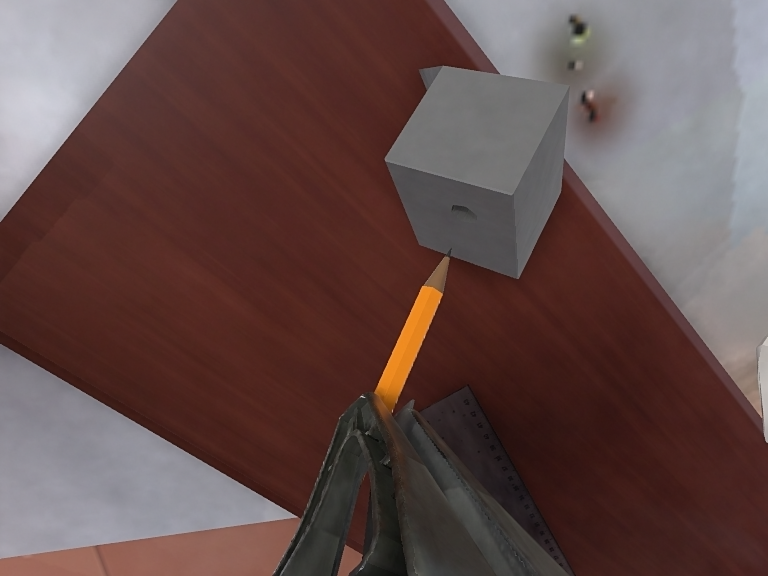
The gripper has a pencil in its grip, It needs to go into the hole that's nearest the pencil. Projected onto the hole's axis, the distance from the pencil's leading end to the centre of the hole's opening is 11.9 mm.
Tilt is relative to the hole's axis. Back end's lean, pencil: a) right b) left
a
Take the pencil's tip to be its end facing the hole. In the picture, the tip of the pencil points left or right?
left
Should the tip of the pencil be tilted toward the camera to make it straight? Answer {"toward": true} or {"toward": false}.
{"toward": true}
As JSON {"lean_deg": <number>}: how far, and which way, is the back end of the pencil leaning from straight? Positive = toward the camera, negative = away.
{"lean_deg": 4}
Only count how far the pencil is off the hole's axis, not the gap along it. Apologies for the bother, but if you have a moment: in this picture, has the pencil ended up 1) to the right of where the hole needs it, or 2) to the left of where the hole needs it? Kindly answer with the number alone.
1
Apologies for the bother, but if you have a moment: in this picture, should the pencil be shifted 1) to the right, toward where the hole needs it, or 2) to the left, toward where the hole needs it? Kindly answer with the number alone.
2
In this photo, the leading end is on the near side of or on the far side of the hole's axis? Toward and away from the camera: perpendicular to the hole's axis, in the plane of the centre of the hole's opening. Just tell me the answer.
Far side
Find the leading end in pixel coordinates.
[451, 247]
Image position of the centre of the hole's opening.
[464, 214]
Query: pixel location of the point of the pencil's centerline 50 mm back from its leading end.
[389, 388]
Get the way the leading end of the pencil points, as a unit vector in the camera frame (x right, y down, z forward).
[0.41, -0.85, 0.34]
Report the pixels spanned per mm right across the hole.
3.0
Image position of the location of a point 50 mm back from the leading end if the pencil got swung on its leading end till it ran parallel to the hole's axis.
[377, 383]
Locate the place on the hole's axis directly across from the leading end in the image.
[448, 243]
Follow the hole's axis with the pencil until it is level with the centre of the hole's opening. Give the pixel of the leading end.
[467, 219]
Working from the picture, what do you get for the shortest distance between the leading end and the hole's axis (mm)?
2.6 mm
